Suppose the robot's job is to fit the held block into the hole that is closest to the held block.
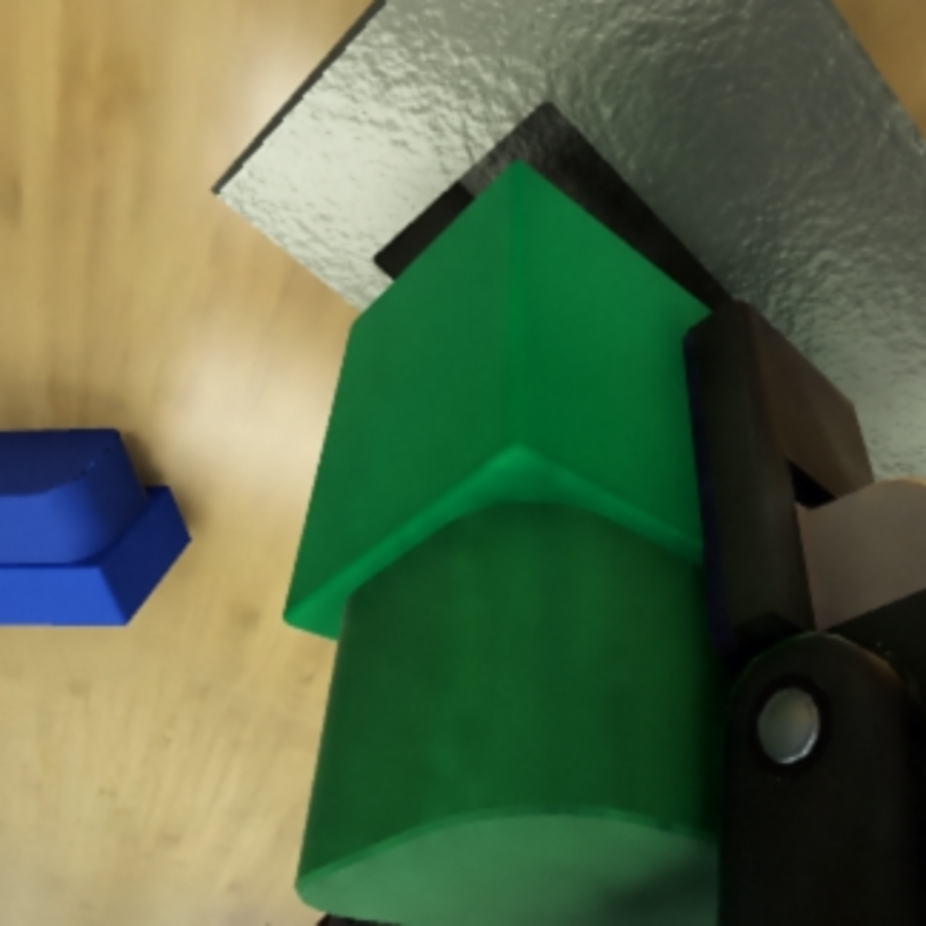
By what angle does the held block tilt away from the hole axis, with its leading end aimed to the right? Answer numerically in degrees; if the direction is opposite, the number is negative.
-7
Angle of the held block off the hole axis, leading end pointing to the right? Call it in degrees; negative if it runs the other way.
-7
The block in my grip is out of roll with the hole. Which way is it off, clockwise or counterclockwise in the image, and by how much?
Counterclockwise, by 4°.
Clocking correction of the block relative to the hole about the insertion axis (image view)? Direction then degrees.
CW 4 deg
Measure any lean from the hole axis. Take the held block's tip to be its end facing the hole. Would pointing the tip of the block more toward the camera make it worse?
Yes
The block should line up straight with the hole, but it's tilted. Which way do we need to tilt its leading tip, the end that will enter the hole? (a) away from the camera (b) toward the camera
a
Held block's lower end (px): (620, 379)
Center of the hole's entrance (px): (623, 348)
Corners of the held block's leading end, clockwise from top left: (516, 155), (852, 422), (686, 519), (347, 327)
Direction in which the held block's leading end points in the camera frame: [-0.05, -0.69, 0.72]
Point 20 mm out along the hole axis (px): (619, 450)
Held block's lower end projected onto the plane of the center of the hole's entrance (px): (622, 348)
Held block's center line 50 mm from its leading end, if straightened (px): (604, 770)
